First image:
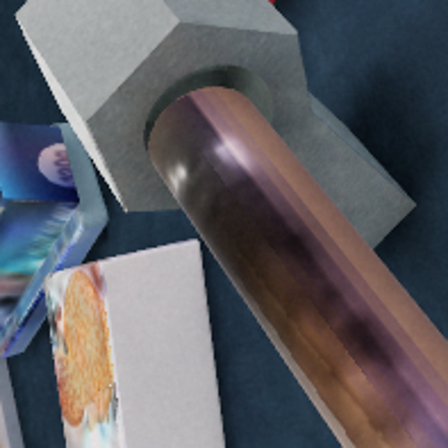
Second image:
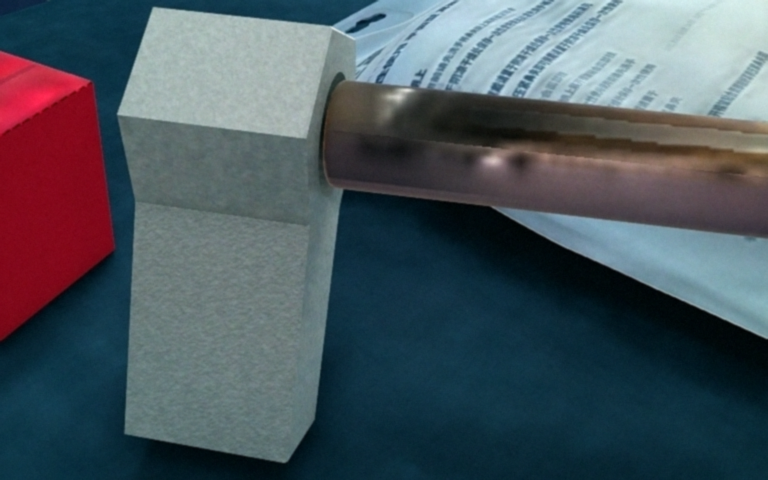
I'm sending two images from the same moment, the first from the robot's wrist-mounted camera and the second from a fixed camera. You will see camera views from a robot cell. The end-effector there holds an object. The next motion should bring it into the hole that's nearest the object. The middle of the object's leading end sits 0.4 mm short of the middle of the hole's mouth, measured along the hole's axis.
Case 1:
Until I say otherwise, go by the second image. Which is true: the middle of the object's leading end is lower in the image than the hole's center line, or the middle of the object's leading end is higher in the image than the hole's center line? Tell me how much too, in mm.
Higher, 0.4 mm
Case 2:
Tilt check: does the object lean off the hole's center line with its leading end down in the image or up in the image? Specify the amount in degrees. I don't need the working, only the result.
Down, 1 deg
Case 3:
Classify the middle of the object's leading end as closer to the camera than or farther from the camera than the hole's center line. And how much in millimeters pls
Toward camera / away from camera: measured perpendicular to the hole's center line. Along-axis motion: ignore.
Closer, 2.5 mm
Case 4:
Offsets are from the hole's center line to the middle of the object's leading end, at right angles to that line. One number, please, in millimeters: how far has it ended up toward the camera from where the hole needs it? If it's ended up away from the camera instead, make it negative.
+2.5 mm
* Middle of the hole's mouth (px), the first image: (211, 124)
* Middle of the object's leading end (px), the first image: (202, 133)
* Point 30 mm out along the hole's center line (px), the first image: (280, 214)
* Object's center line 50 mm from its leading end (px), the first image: (320, 291)
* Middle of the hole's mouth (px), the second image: (334, 135)
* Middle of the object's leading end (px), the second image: (334, 133)
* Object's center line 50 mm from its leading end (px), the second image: (560, 158)
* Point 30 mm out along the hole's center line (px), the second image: (466, 152)
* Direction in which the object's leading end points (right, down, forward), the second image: [-0.98, -0.12, 0.13]
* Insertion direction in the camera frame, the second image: [-0.98, -0.14, 0.13]
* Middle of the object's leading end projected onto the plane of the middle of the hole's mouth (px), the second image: (332, 133)
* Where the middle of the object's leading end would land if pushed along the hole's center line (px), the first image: (201, 131)
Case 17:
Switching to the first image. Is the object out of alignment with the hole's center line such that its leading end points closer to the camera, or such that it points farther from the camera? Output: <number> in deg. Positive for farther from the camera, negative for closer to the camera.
1
